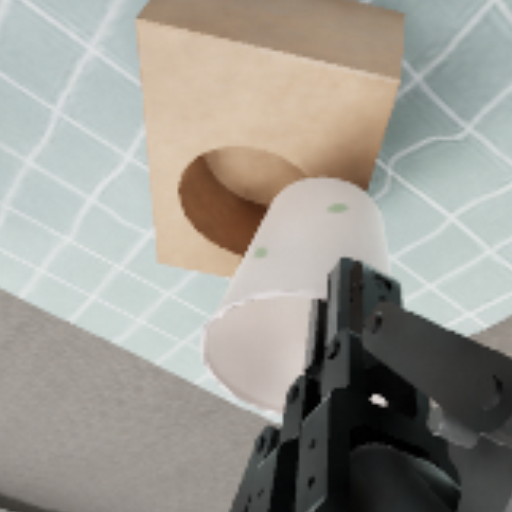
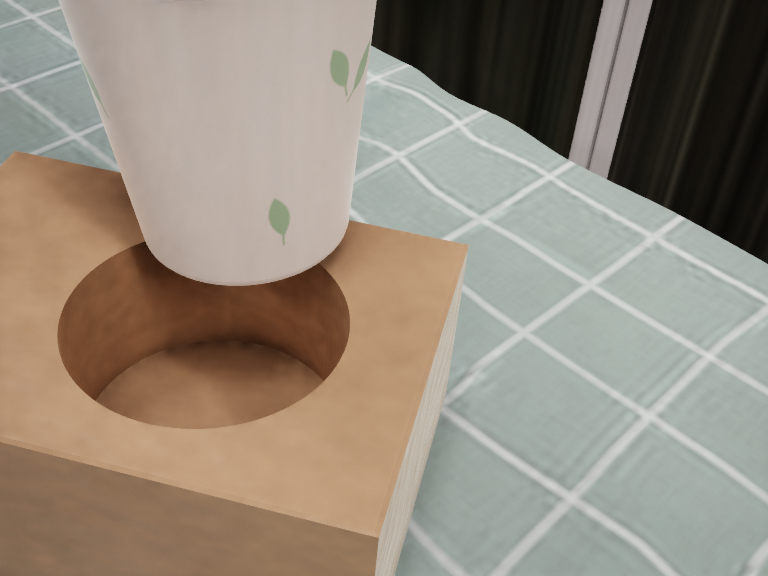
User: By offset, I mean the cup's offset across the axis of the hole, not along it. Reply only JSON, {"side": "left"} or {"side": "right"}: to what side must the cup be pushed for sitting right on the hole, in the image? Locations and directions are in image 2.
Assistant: {"side": "left"}
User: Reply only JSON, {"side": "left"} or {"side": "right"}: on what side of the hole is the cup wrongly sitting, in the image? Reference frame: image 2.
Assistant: {"side": "right"}
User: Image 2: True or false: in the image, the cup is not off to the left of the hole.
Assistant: True
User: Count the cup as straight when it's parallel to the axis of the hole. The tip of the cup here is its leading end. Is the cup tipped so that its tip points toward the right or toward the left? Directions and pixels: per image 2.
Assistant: Its tip points toward the right.
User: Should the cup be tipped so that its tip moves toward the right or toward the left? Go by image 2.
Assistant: Its tip should move toward the left.
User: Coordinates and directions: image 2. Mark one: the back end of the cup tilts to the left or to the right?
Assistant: left
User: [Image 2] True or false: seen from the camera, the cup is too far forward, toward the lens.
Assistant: False
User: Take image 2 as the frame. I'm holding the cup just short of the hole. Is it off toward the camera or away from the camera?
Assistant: It's off away from the camera.
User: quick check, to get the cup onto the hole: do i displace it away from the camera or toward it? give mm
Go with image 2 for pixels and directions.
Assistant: toward the camera, 31.9 mm
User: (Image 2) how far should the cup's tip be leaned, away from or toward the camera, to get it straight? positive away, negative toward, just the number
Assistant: +2°
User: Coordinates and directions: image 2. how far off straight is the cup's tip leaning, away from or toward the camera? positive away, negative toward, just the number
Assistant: -2°
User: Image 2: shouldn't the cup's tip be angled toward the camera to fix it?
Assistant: no
